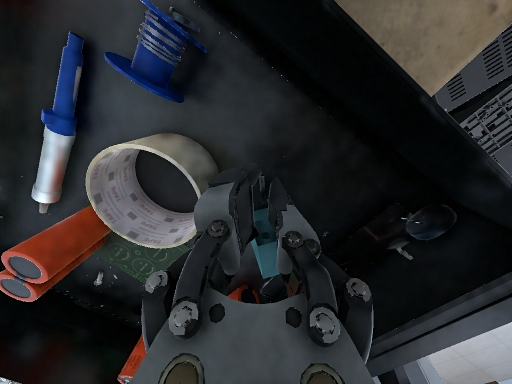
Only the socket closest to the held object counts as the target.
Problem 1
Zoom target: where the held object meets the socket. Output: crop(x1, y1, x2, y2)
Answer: crop(220, 160, 330, 270)
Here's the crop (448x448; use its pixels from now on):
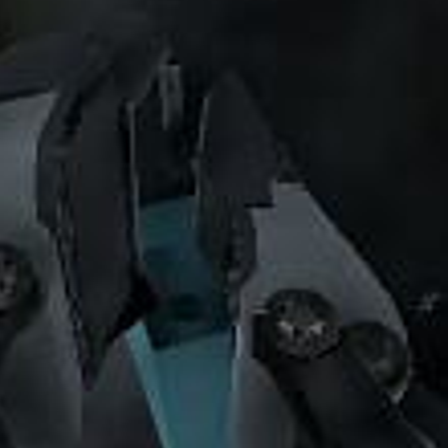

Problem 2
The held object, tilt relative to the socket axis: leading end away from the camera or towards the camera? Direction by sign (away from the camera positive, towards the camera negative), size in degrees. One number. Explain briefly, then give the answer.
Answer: Leading end at [181, 174]
20 mm back along its center line: [169, 68]
If it were straight, that would be at [167, 71]
The difference has a component of 3.0 px away from the camera
At about 2.0 px/mm, that's 3.0 / 2.0 = 1.5 mm
Its back end leans asin(1.5 / 20) = 4° that way, so its leading end points towards the camera
Final answer: -4

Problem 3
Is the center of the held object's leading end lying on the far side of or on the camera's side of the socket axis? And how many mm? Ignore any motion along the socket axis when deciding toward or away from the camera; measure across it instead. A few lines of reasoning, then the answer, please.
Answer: Leading end at [181, 174], socket at [186, 307]
Gap along the axis ≈ 29.3 mm
Pushed straight in, it lands at [198, 304]
Its miss has a component of 1.8 px away from the camera
Scale that way ≈ 3.21 px/mm
Offset = 1.8 / 3.21 = 0.6 mm
Final answer: Far side, 0.6 mm

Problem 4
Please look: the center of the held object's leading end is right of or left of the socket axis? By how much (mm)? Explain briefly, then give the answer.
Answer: Leading end at [181, 174], socket at [186, 307]
Gap along the axis ≈ 29.3 mm
Pushed straight in, it lands at [198, 304]
Its miss has a component of 11.7 px right
Scale that way ≈ 5.06 px/mm
Offset = 11.7 / 5.06 = 2.3 mm
Final answer: Right, 2.3 mm

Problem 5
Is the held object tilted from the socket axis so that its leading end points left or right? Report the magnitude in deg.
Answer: Left, 1°
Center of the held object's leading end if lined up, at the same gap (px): [168, 177]
